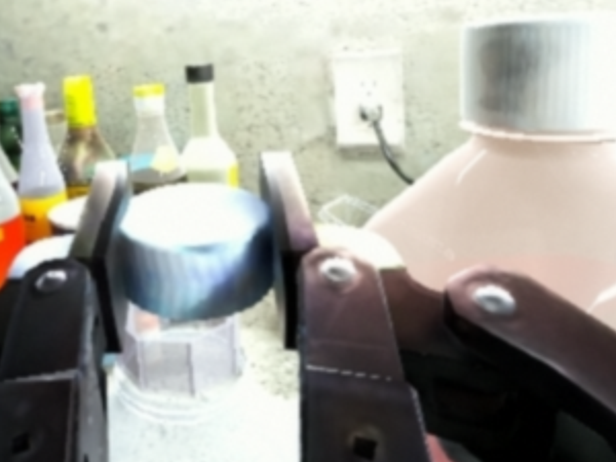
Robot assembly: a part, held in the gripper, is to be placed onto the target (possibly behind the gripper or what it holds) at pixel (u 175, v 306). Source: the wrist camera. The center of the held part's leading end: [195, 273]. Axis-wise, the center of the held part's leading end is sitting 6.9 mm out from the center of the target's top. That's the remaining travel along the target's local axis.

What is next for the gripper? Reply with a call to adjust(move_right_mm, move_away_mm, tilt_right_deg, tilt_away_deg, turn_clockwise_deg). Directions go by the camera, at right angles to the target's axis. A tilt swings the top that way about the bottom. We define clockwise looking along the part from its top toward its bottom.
adjust(-4.8, -0.3, 0, 5, 0)
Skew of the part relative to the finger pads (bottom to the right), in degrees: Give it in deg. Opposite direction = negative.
0
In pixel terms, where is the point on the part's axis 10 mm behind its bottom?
[191, 229]
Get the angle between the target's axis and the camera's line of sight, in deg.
61°
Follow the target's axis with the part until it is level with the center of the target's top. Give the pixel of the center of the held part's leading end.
[197, 304]
